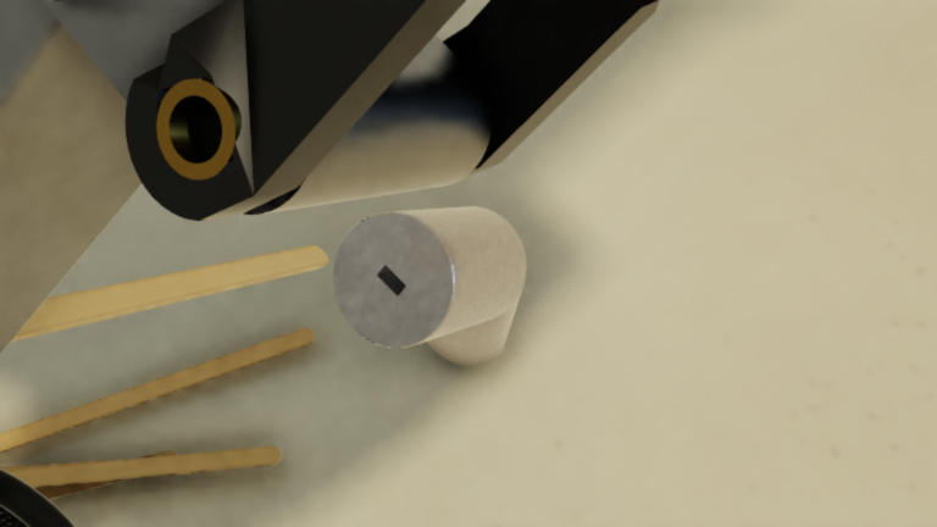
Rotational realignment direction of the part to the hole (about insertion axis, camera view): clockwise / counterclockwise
counterclockwise
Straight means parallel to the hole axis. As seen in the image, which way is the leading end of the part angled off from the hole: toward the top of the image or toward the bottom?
top
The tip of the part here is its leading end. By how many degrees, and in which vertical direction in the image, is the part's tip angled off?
3° up
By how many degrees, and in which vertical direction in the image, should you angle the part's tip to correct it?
3° down
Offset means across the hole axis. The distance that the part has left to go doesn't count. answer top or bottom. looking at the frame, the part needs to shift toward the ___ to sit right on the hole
bottom
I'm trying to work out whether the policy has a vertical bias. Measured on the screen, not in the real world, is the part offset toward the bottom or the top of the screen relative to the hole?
Top
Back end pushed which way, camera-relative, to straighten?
Toward the camera.
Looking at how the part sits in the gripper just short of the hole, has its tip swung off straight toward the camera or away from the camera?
Its tip has swung 3° toward the camera.
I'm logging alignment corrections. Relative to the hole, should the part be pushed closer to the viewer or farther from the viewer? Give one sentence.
It should be pushed closer to the viewer.
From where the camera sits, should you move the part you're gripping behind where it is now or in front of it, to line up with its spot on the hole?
In front
